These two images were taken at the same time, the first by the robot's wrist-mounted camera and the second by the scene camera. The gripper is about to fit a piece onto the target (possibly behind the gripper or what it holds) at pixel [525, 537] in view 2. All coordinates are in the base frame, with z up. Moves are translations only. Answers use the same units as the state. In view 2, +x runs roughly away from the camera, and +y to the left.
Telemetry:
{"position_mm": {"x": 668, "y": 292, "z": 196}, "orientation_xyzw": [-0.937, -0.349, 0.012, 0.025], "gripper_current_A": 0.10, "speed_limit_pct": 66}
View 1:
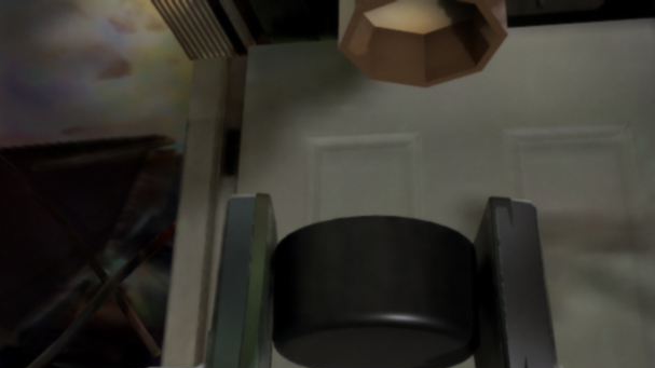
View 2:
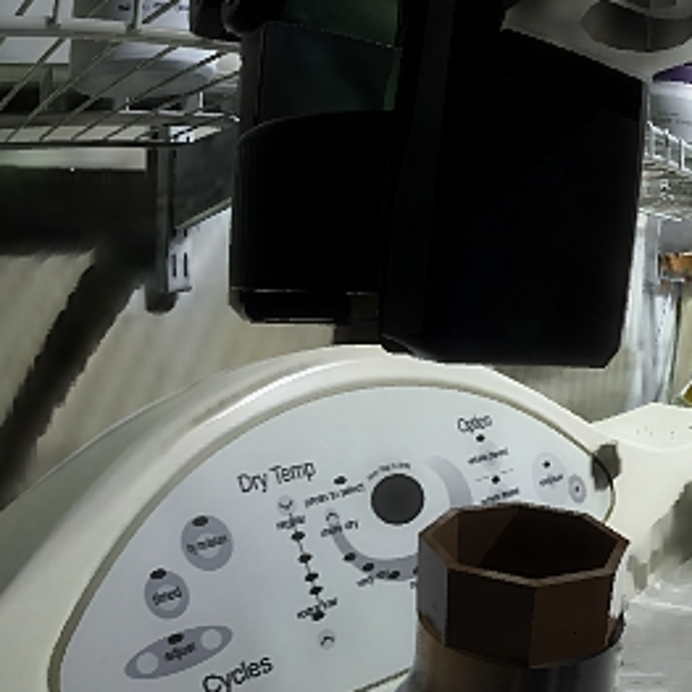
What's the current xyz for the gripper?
{"x": 668, "y": 292, "z": 196}

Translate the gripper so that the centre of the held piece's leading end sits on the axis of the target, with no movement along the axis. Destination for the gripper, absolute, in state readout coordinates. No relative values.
{"x": 674, "y": 276, "z": 196}

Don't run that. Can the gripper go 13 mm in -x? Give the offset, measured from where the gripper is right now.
{"x": -13, "y": 0, "z": 0}
